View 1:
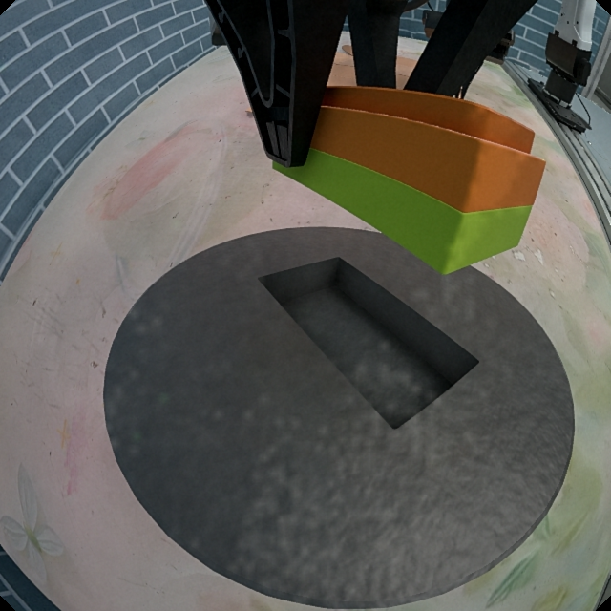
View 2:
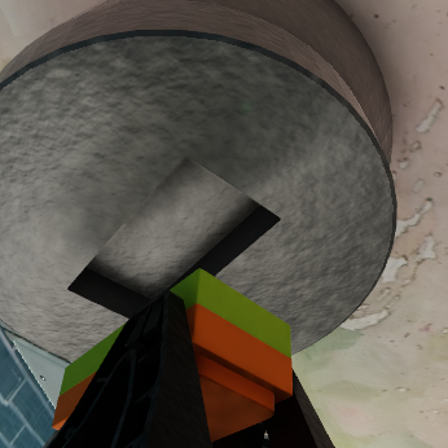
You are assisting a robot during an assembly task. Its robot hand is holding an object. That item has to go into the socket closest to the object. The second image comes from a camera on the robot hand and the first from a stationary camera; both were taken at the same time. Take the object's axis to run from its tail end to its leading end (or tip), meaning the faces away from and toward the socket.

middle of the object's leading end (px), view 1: (380,194)
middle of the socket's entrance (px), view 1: (359,315)
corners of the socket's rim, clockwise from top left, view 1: (256,277), (338,256), (480,361), (394,430)
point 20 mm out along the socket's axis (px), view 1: (370,255)
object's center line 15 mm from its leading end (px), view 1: (389,134)
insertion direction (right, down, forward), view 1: [-0.04, 0.80, 0.59]
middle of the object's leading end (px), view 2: (167,350)
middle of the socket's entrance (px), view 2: (165,256)
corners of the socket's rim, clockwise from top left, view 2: (185,155), (281,219), (151,329), (66,289)
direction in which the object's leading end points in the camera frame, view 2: [0.07, -0.76, 0.64]
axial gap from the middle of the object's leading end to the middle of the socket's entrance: 36 mm
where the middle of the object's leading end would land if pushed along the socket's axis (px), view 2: (171,256)
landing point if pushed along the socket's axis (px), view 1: (361,312)

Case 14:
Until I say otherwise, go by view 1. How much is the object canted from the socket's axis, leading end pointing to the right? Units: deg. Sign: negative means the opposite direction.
-1

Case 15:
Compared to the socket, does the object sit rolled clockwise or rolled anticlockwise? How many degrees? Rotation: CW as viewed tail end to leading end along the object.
clockwise, 2°

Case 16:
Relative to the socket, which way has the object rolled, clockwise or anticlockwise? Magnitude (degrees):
clockwise, 2°

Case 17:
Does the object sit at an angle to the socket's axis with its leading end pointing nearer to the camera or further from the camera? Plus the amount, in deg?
further, 4°

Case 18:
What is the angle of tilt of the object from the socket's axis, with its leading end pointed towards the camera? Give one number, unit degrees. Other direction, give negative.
-4

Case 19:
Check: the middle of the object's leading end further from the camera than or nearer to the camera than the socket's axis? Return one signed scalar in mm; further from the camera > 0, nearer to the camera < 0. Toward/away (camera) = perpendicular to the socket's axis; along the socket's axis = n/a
2

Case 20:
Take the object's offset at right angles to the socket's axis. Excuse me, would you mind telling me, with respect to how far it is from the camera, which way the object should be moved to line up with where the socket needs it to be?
Nearer the camera

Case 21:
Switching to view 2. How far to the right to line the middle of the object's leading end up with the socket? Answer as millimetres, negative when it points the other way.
-2

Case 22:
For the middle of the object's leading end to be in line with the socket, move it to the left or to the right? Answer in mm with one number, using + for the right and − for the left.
-2

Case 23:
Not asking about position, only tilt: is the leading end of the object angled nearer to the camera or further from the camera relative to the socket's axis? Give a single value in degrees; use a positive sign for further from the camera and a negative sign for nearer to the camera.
-2

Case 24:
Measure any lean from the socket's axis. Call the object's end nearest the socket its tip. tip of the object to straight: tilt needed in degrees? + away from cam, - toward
+2°
